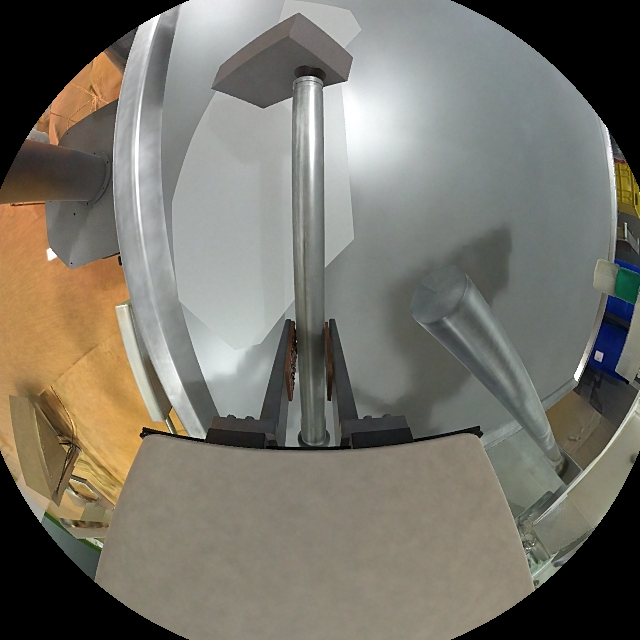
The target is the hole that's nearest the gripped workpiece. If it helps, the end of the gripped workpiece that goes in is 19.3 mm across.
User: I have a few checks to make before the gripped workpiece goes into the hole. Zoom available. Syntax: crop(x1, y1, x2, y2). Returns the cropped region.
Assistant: crop(230, 50, 370, 190)
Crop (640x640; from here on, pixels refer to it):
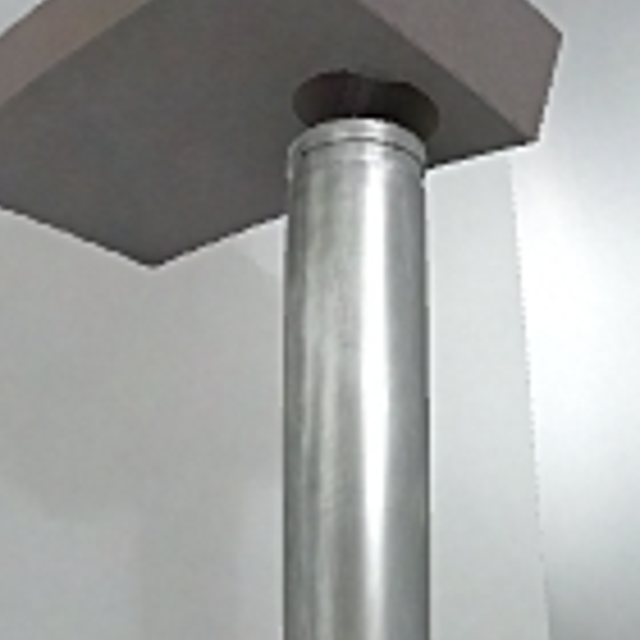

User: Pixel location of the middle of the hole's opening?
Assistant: (365, 111)

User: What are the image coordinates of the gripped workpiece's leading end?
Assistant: (356, 150)

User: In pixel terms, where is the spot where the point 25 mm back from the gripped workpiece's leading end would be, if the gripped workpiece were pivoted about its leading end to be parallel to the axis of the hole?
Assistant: (320, 280)

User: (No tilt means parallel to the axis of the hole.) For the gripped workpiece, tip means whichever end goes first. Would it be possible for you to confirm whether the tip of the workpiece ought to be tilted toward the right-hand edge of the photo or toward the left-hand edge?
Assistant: It ought to be tilted toward the right-hand edge.

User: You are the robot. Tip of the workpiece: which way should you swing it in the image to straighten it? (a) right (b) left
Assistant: a

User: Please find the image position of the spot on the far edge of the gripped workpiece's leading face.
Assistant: (347, 182)

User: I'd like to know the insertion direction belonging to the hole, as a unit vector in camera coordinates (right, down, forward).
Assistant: [0.19, -0.92, -0.34]

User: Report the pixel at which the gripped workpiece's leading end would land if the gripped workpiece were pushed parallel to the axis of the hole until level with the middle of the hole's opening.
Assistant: (370, 106)

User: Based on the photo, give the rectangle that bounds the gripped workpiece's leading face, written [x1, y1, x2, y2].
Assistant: [287, 115, 425, 182]

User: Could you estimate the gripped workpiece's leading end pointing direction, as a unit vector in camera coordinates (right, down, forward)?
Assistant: [-0.01, -0.93, -0.36]

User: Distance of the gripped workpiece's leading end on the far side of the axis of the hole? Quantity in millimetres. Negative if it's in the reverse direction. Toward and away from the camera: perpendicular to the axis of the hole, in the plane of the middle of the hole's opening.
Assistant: -1.6

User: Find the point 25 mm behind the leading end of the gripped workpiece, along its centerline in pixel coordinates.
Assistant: (356, 282)
